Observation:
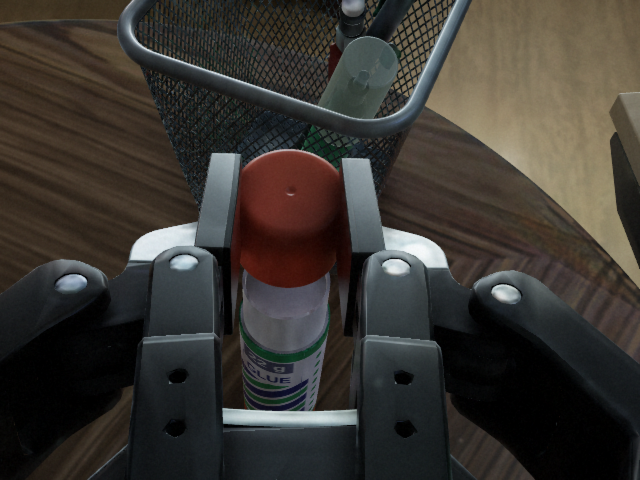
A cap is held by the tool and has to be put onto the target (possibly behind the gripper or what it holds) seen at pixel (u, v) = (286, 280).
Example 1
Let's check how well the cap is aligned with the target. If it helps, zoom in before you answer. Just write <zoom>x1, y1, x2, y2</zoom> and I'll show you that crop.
<zoom>210, 160, 430, 380</zoom>
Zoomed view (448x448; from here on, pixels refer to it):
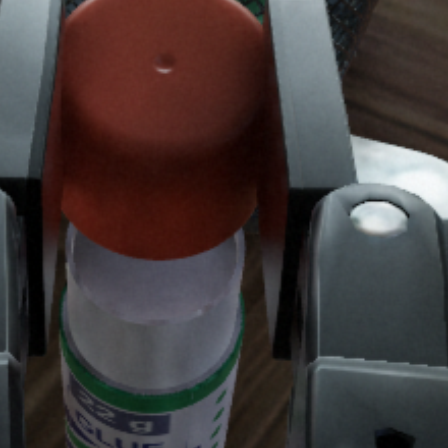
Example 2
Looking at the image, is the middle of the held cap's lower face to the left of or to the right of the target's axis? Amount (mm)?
0 mm
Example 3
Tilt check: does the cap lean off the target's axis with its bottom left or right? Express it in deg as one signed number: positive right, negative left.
-1
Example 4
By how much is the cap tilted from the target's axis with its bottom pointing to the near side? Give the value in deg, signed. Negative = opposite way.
0
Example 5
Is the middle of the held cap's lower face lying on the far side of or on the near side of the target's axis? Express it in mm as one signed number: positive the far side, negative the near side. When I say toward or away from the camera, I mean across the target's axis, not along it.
3
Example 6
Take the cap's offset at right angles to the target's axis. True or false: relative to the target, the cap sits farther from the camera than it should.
True
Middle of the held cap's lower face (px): (157, 167)
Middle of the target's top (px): (155, 244)
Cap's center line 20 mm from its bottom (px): (164, 71)
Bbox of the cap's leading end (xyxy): [49, 80, 264, 261]
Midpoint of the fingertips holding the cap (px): (163, 65)
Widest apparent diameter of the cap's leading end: 215 px
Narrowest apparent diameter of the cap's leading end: 180 px
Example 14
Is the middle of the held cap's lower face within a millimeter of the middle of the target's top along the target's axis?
No
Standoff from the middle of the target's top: 14 mm
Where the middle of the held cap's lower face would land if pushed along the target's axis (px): (154, 226)
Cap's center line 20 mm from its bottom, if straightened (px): (162, 70)
